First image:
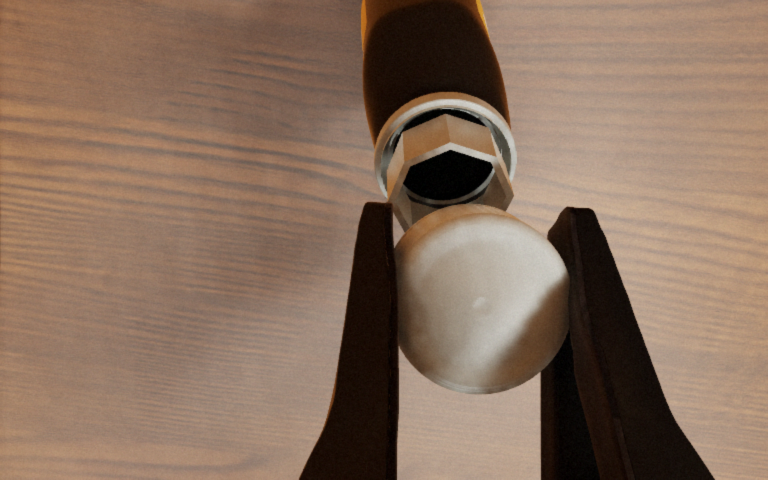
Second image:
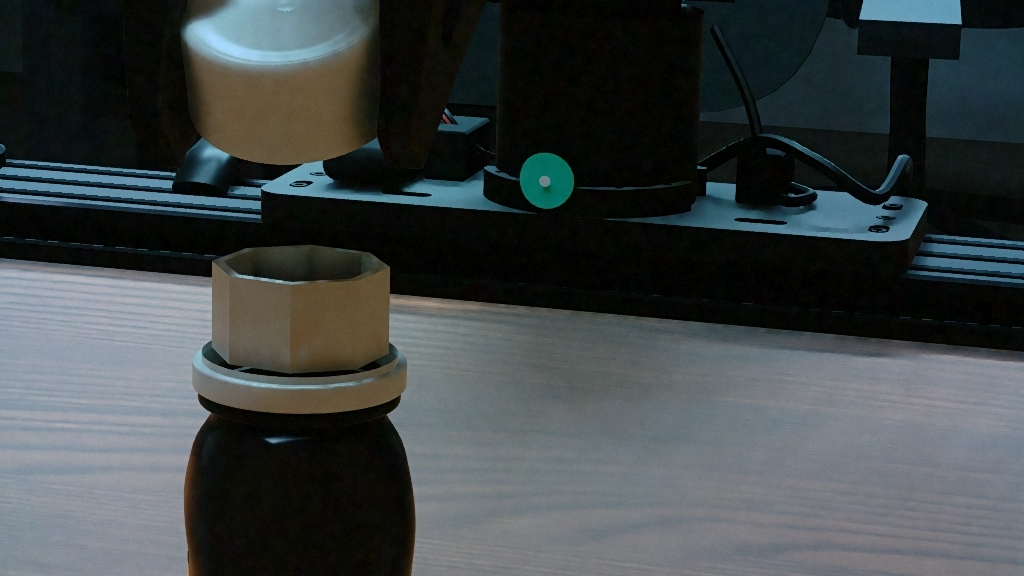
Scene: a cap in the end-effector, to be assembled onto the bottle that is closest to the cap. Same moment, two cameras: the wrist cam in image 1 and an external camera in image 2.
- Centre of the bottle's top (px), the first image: [450, 198]
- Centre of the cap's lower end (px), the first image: [468, 288]
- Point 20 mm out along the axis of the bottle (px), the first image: [459, 259]
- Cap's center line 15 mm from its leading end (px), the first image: [481, 305]
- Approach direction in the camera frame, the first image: [-0.01, -0.57, 0.82]
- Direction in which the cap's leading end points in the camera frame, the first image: [-0.04, -0.12, 0.99]
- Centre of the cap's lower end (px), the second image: [297, 98]
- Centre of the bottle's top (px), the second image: [301, 263]
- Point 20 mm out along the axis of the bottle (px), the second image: [302, 120]
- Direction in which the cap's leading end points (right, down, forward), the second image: [0.04, 0.75, 0.66]
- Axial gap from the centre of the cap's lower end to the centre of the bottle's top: 22 mm
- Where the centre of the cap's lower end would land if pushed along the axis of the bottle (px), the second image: [295, 255]
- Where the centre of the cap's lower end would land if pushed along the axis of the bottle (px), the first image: [457, 219]
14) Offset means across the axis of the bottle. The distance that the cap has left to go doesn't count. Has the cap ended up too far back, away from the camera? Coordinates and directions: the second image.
Yes
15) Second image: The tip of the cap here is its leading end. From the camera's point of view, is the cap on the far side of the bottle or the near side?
The far side
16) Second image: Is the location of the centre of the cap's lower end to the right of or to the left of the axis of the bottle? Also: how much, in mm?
Left, 1 mm
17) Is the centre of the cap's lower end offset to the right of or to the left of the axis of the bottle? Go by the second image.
Left
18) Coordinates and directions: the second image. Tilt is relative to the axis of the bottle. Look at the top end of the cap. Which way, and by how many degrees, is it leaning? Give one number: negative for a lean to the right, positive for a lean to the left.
+6°
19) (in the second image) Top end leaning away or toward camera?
toward
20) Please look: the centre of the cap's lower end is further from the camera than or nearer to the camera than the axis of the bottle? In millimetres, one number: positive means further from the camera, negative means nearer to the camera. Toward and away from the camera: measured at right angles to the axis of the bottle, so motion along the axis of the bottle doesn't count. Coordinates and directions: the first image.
5
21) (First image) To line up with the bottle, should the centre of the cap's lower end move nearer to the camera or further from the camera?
Nearer
